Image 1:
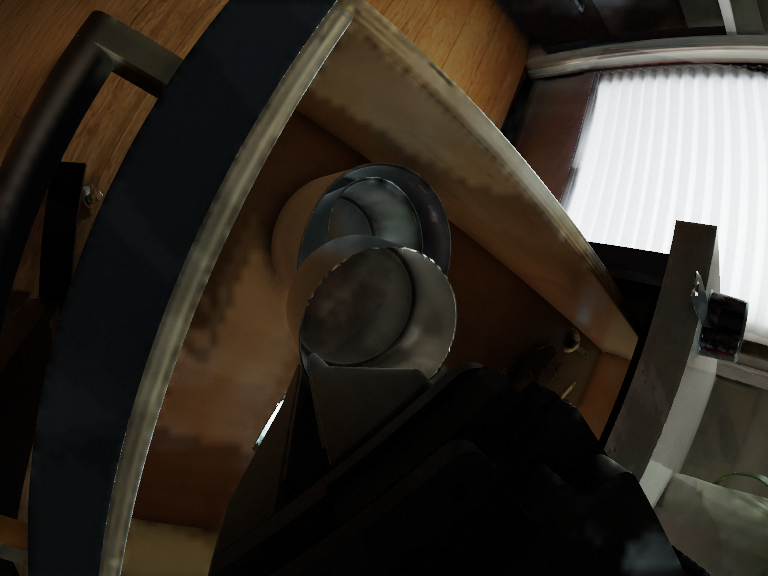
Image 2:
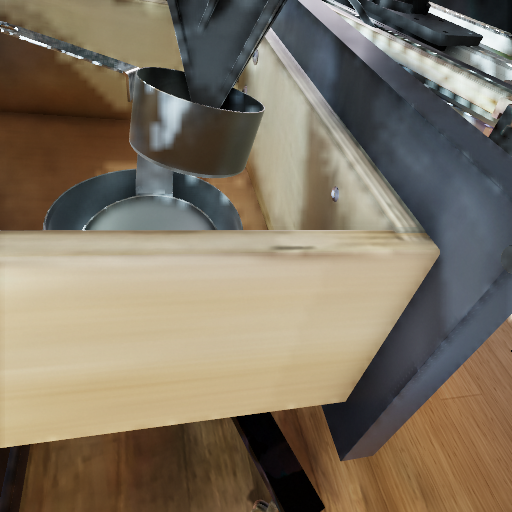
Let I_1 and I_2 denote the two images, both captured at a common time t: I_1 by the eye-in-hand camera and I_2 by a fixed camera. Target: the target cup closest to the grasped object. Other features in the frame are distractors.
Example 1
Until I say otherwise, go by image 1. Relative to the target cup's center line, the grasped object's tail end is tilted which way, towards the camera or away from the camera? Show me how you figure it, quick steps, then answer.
Leading end at (354, 304)
30 mm back along its center line: (386, 332)
If it were straight, that would be at (404, 325)
The difference has a component of 13.1 px towards the camera
At about 2.4 px/mm, that's 13.1 / 2.4 = 5.5 mm
Its tail end leans asin(5.5 / 30) = 11° that way, so its leading end points away from the camera
So: towards
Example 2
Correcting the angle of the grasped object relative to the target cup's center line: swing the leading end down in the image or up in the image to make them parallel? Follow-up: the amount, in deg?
down, 7°
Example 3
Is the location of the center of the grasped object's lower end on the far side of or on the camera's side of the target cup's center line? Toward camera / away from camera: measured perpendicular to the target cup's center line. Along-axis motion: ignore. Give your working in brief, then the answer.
Image 1: leading end at (354, 304), target cup at (382, 256)
Image 2: leading end at (187, 154), target cup at (152, 222)
Let g be the gap along the axis, d the offset away from image 1's camera, and s the offset downward in image 1
s ≈ 22.1 mm
In image 1 it looks -6.3 mm out along the axis: 0.59 g + 0.8 d - 0.09 s = -6.3
In image 2 it looks 31.5 mm out along the axis: 0.77 g - 0.12 d + 0.62 s = 31.5
Solving: g = 20.0 mm, d = -20.1 mm
So: camera's side
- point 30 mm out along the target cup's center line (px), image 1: (426, 266)
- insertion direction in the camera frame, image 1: [-0.58, -0.19, 0.79]
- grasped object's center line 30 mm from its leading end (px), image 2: (202, 88)
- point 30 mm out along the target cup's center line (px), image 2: (152, 162)
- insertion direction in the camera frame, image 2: [-0.18, 0.72, 0.67]
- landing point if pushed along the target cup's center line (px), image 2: (184, 190)
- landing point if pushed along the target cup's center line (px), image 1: (330, 293)
